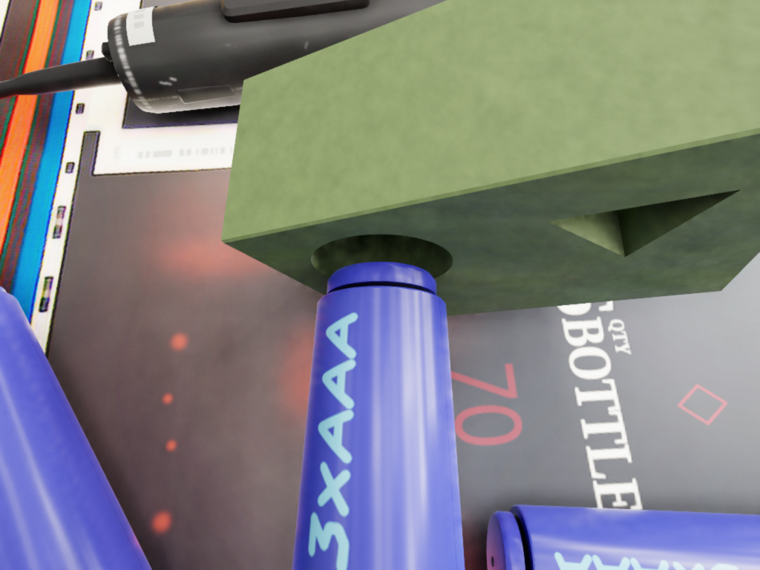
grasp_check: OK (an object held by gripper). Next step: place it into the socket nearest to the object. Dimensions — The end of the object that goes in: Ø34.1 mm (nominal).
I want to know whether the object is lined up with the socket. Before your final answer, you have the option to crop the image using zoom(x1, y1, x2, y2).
zoom(190, 150, 610, 570)
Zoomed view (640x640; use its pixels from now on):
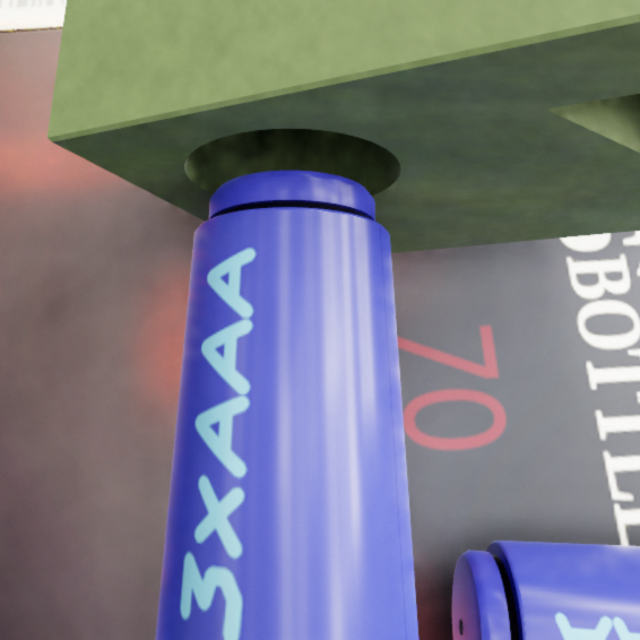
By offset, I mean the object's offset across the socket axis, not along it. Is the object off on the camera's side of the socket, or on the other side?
the other side
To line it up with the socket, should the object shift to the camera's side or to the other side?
the camera's side
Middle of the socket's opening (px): (292, 174)
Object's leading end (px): (292, 191)
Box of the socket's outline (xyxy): [184, 128, 400, 207]
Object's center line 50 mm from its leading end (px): (288, 515)
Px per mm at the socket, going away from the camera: 2.1
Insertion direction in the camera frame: [0.01, -0.95, 0.31]
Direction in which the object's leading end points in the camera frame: [0.01, -0.95, 0.31]
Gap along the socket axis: 2 mm
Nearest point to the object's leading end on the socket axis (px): (292, 188)
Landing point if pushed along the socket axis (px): (292, 178)
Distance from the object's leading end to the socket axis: 2 mm
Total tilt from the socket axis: 0.4°
